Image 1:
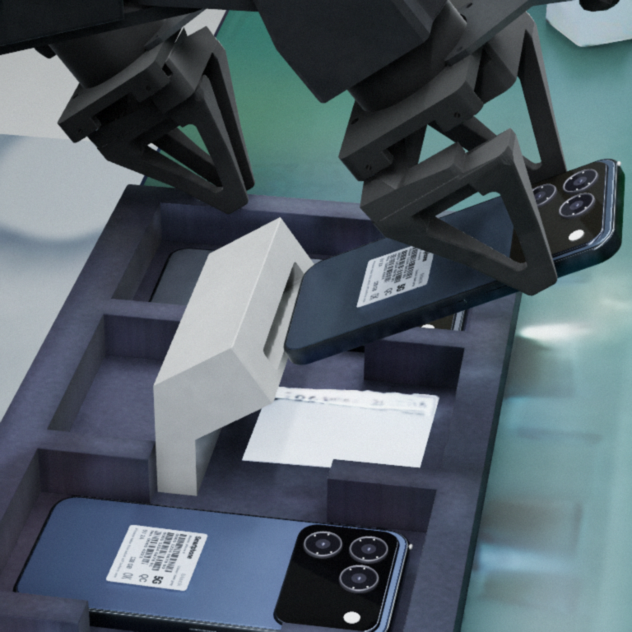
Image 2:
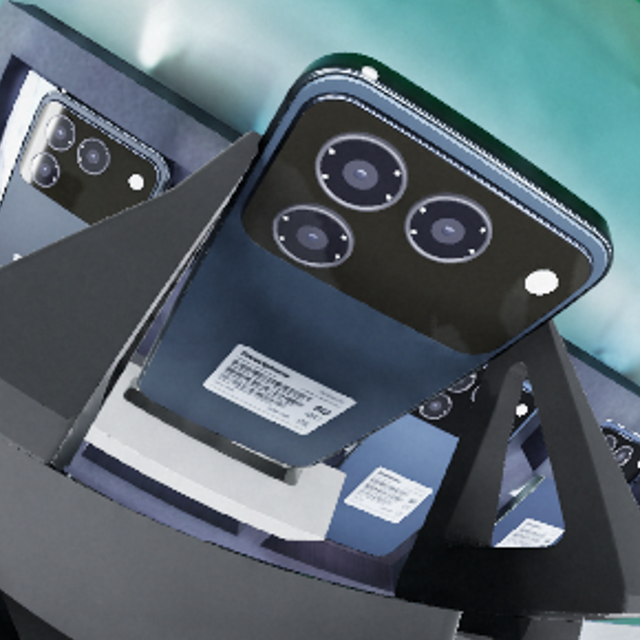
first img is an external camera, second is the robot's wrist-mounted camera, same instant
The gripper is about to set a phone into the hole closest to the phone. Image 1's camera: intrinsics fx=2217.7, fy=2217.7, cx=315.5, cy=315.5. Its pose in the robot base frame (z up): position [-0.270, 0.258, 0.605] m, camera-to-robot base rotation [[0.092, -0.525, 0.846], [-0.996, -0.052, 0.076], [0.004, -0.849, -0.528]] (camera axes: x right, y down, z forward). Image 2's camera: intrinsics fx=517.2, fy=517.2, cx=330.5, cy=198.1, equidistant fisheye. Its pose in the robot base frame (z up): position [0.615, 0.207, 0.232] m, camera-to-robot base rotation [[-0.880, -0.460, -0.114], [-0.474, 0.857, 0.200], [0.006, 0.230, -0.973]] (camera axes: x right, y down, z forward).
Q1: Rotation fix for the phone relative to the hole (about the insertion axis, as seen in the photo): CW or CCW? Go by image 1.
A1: CW
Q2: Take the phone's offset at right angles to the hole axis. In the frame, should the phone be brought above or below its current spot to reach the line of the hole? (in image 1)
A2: Above
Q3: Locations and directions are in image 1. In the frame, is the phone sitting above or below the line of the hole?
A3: Below
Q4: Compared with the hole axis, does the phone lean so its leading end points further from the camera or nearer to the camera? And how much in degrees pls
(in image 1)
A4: 4 deg nearer
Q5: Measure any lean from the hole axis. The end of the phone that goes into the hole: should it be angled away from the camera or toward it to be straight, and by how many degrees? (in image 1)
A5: Away from the camera, 4°
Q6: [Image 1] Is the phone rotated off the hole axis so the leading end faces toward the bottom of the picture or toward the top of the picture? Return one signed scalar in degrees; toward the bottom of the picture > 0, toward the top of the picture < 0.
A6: -5
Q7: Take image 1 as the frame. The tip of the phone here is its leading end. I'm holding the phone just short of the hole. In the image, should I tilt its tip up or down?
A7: Down
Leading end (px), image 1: [295, 318]
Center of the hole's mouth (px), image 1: [286, 314]
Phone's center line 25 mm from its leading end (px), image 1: [343, 300]
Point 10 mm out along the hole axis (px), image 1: [303, 305]
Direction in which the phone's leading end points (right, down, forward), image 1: [-0.88, 0.32, 0.35]
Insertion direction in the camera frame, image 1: [-0.82, 0.40, 0.41]
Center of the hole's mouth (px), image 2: [215, 434]
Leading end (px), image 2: [222, 427]
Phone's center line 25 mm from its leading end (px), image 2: [243, 409]
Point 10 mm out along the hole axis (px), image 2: [221, 431]
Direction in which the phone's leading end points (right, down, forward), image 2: [-0.46, 0.63, 0.62]
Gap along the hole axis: 3.2 mm
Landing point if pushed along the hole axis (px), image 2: [220, 429]
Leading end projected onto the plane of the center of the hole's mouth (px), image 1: [289, 320]
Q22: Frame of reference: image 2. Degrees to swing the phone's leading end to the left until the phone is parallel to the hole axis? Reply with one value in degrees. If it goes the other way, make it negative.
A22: -1
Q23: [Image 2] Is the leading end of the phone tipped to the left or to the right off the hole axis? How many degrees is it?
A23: 1 deg left
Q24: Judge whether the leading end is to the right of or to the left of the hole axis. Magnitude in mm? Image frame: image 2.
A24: 2.1 mm right
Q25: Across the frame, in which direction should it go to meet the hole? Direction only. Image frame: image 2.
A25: left
